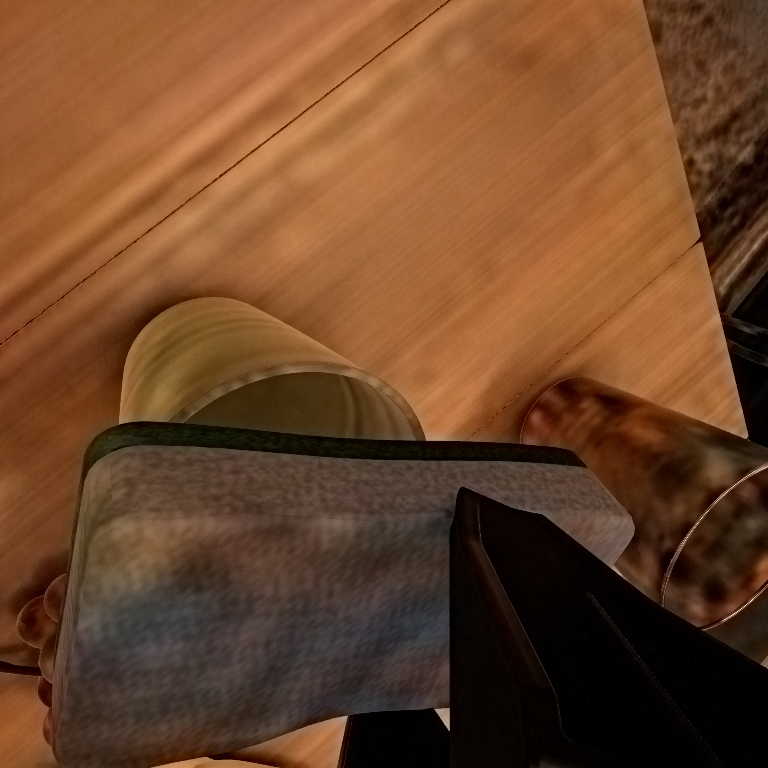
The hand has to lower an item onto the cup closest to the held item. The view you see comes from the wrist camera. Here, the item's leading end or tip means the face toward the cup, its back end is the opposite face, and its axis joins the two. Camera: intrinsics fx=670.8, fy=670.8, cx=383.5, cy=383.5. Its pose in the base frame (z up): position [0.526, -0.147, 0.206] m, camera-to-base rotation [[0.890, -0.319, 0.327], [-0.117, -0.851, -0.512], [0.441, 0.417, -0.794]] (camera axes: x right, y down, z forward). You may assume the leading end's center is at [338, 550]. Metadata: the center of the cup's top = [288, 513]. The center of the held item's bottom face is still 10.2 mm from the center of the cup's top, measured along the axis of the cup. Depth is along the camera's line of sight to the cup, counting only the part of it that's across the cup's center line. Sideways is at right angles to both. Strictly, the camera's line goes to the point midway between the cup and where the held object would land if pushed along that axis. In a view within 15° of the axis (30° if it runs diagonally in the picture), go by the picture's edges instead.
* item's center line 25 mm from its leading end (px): [374, 641]
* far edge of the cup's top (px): [346, 606]
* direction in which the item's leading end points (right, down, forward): [-0.35, -0.56, 0.75]
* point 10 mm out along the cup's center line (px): [303, 538]
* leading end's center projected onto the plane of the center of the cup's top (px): [321, 524]
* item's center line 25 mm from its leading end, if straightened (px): [385, 625]
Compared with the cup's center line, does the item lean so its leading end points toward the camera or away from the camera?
toward
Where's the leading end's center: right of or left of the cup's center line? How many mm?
right, 5.3 mm
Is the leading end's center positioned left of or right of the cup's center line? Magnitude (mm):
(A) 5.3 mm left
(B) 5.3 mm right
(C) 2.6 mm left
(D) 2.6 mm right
B
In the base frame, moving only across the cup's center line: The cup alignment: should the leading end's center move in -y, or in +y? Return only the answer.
+y
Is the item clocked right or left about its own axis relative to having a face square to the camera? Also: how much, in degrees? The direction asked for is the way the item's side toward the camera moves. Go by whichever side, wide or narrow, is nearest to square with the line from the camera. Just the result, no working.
right, 32 degrees
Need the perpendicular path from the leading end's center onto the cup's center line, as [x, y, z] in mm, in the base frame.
[-7.2, 7.3, 0.0]
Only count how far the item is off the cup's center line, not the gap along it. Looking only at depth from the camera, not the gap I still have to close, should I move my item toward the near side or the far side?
Toward the near side.
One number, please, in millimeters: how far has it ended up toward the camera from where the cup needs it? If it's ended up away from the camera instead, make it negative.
-8.7 mm
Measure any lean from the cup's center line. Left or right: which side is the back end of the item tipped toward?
Left
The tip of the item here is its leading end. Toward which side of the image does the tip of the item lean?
Right
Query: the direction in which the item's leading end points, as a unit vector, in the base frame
[0.11, 0.14, -0.98]
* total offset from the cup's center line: 10.2 mm
